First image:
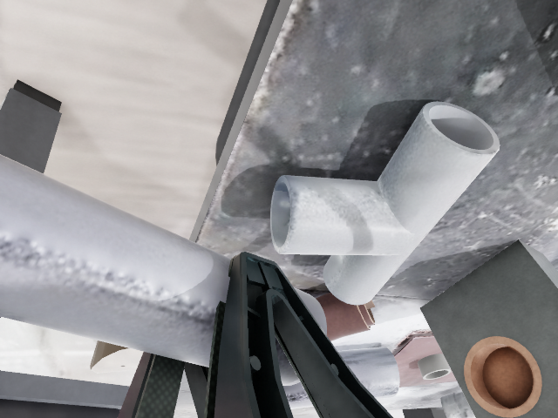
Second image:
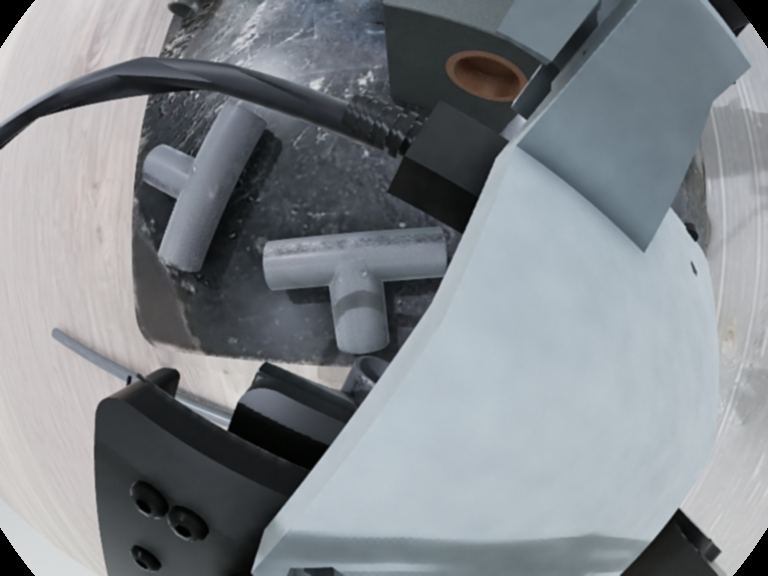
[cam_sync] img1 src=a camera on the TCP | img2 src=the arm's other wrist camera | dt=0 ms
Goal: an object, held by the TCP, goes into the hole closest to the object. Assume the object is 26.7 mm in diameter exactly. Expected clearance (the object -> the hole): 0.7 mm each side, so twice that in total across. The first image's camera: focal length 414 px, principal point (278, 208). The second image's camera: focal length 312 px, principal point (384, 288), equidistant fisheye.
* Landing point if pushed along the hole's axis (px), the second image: (486, 78)
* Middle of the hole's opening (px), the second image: (486, 77)

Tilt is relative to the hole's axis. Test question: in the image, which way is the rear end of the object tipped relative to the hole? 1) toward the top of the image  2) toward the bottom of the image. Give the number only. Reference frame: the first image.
1

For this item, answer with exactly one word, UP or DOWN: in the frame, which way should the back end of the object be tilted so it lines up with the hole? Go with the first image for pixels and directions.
DOWN
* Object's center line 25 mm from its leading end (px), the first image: (226, 314)
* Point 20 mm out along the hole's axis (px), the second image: (475, 116)
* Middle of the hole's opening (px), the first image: (500, 375)
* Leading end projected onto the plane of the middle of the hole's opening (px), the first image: (499, 374)
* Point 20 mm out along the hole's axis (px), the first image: (478, 371)
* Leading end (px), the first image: (292, 337)
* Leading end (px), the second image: (386, 374)

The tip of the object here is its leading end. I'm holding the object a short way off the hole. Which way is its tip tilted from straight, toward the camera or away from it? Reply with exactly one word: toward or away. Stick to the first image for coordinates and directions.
away
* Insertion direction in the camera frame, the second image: [0.32, -0.94, -0.14]

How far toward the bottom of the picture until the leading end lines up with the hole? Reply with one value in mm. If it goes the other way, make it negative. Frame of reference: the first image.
0.3
